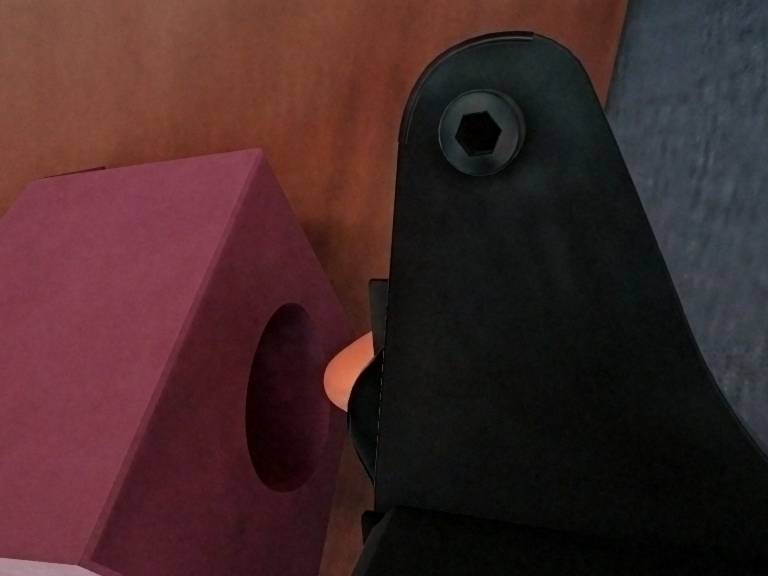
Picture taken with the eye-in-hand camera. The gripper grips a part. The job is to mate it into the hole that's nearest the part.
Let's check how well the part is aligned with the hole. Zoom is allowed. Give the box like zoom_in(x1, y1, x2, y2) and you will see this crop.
zoom_in(90, 196, 470, 576)
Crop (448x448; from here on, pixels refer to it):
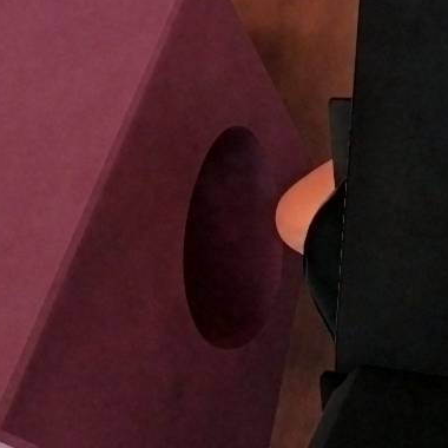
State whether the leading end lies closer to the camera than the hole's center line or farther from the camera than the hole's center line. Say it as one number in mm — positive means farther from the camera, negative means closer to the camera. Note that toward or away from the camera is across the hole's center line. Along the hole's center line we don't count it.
-1.8
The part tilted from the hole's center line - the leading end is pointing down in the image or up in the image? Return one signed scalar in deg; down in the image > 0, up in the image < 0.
+5
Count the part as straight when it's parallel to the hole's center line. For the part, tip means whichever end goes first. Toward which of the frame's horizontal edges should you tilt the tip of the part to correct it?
Toward the top edge
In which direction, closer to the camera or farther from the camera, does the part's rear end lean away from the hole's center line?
farther
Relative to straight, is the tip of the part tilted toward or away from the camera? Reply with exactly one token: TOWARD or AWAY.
TOWARD
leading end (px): (275, 220)
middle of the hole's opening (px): (241, 238)
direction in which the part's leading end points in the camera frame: [-1.00, 0.09, 0.02]
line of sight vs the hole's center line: 64°
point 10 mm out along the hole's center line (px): (299, 238)
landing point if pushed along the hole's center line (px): (236, 220)
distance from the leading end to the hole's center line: 3.4 mm
